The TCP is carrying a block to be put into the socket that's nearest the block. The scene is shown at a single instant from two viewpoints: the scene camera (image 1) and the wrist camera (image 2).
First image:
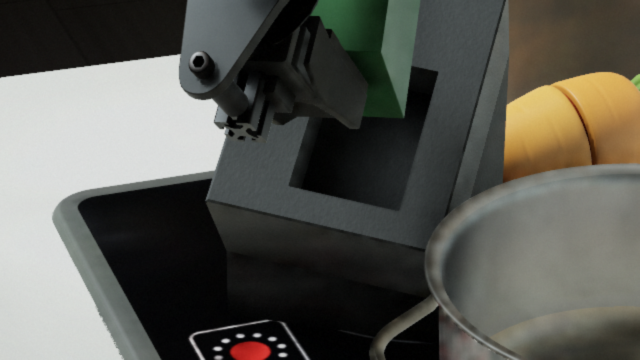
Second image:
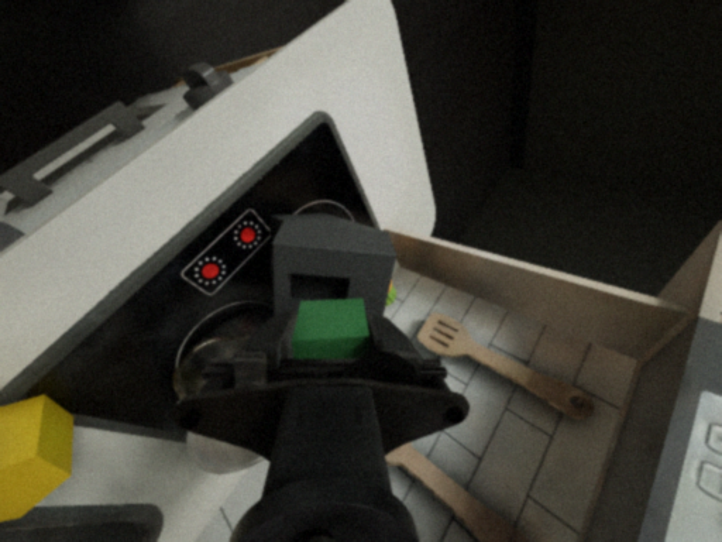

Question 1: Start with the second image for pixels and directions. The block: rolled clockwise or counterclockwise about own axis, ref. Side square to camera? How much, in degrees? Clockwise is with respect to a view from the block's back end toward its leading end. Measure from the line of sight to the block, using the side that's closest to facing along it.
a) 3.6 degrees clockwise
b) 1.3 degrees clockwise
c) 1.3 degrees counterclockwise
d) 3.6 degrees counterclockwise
d

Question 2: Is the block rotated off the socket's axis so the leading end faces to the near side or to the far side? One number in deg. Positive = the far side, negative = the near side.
+5.5

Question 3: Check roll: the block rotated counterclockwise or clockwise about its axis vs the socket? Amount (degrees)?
counterclockwise, 7.8 degrees

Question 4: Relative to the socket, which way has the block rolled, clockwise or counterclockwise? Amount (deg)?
counterclockwise, 7.8 degrees

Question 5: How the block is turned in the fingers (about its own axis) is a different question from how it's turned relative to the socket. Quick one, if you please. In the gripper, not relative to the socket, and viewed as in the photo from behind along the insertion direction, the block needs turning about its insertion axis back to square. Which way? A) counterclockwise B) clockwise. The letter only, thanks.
B

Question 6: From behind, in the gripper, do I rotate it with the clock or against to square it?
with

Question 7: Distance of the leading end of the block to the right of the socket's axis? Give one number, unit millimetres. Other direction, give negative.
+11

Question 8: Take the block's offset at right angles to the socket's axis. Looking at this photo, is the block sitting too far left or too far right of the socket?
It's sitting too far right.
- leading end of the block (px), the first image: [363, 51]
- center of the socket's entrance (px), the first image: [364, 128]
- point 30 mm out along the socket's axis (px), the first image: [354, 81]
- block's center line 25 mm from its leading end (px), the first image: [346, 5]
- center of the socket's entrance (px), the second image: [317, 294]
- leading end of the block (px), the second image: [332, 317]
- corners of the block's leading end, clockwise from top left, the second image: [300, 300], [362, 298], [363, 333], [304, 336]
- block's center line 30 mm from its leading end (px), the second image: [332, 350]
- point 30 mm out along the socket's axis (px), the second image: [314, 323]
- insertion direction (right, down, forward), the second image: [-0.07, -0.49, 0.87]
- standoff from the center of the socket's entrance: 25 mm
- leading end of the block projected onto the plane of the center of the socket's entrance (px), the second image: [333, 294]
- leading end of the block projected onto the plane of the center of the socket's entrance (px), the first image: [371, 91]

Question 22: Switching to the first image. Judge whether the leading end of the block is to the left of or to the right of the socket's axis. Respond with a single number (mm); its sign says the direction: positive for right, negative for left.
+4

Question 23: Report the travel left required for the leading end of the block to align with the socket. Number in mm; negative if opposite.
+4
